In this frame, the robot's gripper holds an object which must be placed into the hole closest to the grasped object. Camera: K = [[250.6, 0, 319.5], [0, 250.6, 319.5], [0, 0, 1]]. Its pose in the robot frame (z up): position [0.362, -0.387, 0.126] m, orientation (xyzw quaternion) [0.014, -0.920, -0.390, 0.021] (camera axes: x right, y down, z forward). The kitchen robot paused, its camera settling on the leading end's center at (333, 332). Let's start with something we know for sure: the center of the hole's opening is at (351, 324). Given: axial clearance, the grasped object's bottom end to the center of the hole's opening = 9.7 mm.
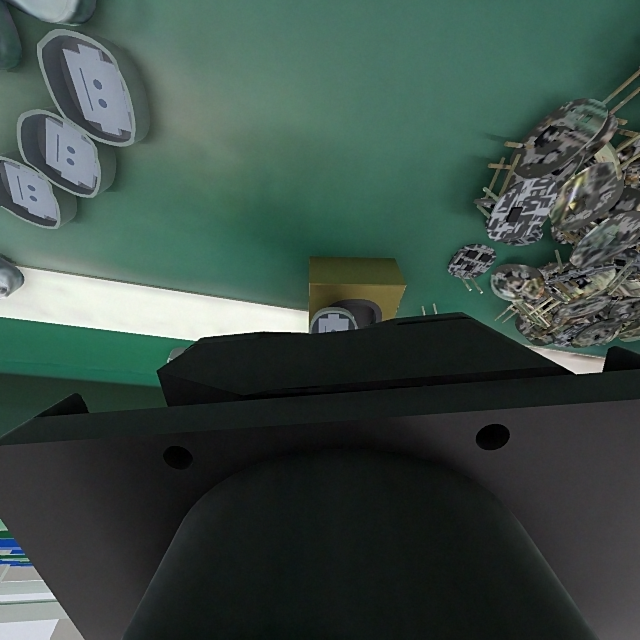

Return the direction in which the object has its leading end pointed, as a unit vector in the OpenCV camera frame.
[0.04, -0.25, 0.97]
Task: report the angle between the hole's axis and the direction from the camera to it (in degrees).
48°
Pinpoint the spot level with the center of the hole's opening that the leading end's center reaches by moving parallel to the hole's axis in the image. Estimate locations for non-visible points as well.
(332, 319)
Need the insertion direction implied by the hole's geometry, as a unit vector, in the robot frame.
[0.00, 0.00, -1.00]
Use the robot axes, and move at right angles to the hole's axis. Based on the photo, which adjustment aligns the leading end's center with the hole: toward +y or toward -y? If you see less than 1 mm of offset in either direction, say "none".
+y
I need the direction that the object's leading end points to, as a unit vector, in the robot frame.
[-0.08, 0.52, -0.85]
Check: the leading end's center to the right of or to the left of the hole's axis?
Left
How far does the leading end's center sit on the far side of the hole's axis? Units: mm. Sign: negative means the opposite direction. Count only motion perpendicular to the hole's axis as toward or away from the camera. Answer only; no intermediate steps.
-6
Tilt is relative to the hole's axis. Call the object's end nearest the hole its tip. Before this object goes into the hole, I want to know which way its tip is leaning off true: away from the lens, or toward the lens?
Away from the lens
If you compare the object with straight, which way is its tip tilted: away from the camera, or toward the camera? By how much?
Away from the camera, 32 degrees
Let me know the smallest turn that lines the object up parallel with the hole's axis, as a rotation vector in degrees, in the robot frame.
[-32, -5, 0]
